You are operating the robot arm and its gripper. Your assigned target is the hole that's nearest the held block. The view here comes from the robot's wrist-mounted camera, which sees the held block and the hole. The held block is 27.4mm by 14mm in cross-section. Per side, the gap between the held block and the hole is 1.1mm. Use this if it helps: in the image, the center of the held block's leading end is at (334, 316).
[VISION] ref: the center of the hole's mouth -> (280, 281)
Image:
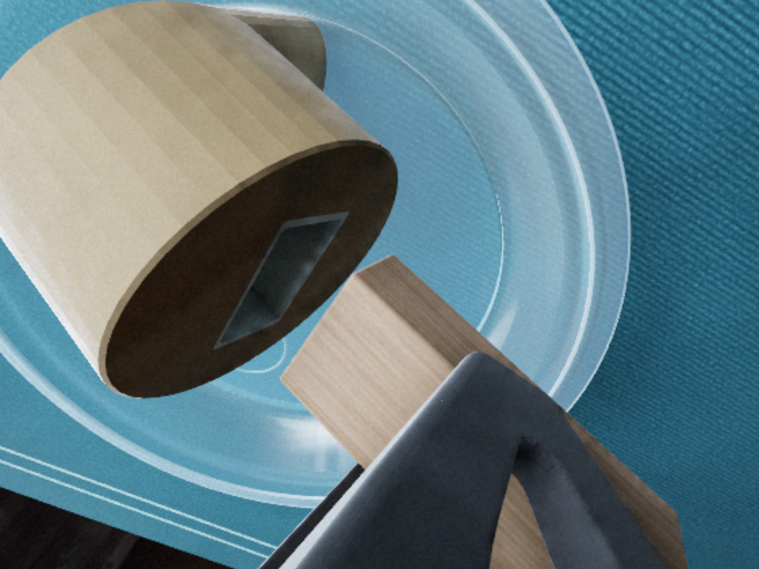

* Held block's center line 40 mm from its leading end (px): (510, 489)
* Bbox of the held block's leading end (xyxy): [276, 251, 393, 379]
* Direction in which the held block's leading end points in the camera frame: [-0.72, -0.67, 0.18]
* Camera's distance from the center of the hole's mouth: 8.3 cm
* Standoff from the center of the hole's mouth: 13.1 mm
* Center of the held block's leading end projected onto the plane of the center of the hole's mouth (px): (287, 265)
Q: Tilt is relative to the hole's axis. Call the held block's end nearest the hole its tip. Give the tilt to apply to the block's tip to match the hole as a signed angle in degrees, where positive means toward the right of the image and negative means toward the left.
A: +3°
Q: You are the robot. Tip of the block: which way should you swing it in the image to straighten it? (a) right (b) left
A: a
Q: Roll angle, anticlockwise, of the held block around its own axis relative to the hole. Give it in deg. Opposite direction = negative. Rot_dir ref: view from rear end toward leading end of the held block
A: 1
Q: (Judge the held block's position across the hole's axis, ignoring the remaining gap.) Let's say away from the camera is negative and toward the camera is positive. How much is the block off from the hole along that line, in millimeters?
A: +3.6 mm
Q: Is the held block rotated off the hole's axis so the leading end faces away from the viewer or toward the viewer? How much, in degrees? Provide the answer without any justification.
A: Toward, 3 degrees
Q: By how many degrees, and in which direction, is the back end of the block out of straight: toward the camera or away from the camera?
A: 3°, away from the camera
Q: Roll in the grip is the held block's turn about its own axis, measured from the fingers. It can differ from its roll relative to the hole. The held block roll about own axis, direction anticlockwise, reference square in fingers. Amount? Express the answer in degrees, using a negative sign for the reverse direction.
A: -1
